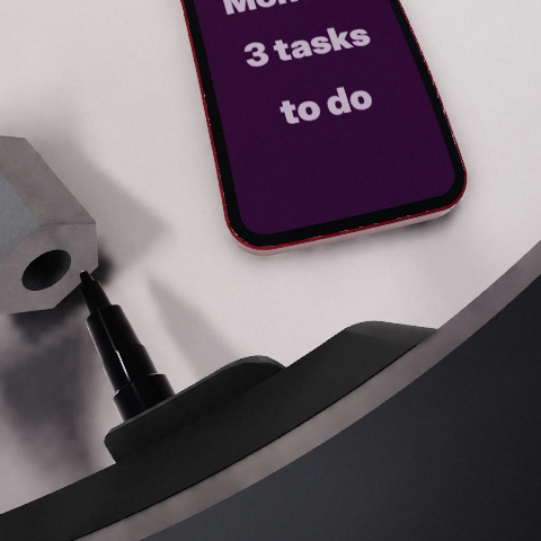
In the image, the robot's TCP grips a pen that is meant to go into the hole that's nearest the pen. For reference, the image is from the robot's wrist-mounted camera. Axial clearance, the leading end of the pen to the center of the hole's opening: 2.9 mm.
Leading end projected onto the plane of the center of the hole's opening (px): (76, 263)
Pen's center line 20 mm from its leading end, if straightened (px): (123, 322)
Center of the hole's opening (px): (46, 270)
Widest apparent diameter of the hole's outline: 56 px
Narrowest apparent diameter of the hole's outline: 32 px
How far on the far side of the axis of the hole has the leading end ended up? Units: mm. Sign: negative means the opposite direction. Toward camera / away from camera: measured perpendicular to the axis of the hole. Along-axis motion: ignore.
5.6
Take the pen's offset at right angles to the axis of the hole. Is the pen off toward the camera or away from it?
away
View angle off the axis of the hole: 55 degrees
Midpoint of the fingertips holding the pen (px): (206, 508)
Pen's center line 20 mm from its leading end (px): (111, 331)
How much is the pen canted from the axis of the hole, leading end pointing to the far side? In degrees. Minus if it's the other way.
-2
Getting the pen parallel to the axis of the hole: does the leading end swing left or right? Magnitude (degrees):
11 degrees left
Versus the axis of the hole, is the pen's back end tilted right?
No
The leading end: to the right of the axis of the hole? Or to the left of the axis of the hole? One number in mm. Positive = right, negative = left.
7.6
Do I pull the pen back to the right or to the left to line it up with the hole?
left
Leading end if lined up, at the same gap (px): (52, 278)
